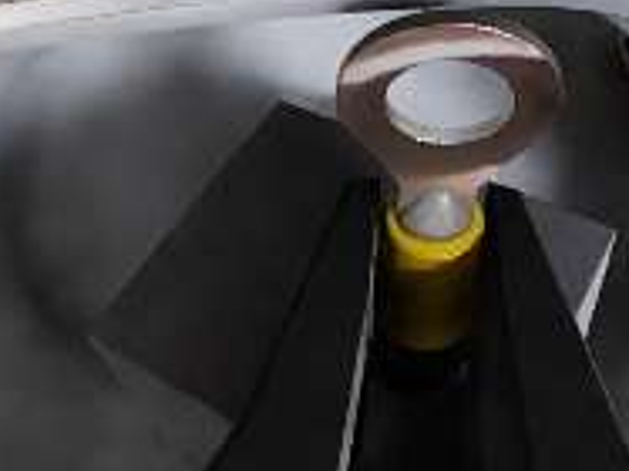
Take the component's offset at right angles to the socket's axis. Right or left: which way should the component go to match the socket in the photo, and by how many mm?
Left, 1.8 mm
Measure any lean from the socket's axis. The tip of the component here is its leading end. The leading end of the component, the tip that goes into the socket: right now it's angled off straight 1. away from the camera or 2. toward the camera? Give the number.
1
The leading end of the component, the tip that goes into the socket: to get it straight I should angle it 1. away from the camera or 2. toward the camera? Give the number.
2
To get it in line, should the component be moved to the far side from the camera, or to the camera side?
To the far side from the camera, 1.9 mm.
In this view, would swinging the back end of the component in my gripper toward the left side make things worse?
No
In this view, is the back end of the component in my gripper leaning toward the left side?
No
